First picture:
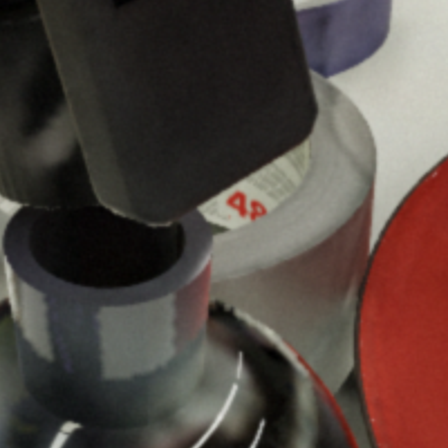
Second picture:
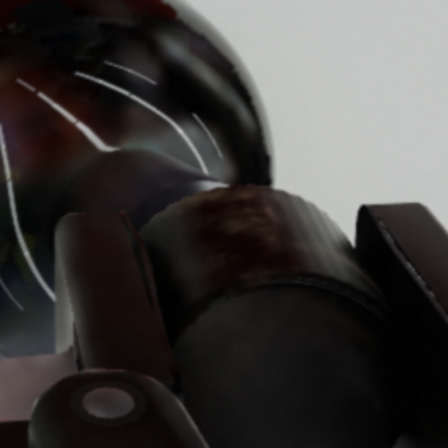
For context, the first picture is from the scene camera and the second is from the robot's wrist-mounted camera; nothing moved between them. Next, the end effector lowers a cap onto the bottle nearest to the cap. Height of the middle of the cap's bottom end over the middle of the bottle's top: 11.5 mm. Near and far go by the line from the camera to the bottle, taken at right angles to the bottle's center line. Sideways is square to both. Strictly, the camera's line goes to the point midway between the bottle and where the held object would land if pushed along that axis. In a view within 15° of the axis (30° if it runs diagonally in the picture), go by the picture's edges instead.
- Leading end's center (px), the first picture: (111, 142)
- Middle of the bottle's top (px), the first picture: (105, 238)
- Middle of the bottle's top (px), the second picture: (191, 274)
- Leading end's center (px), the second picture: (233, 297)
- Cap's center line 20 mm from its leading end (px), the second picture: (277, 399)
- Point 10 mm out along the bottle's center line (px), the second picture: (231, 306)
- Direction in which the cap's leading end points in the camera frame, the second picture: [-0.03, -0.35, 0.94]
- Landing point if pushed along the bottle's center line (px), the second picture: (187, 261)
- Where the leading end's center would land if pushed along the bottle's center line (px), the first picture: (114, 230)
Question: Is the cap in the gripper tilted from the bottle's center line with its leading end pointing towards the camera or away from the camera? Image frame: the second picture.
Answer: Away
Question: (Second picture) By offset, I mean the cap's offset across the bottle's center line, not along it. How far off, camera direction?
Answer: 1.4 mm too close to the camera.
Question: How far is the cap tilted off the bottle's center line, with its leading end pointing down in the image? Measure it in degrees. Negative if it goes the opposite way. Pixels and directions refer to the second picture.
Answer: -15
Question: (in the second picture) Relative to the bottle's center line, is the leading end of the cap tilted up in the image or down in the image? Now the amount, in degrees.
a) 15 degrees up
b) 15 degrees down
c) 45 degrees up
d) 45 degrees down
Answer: a
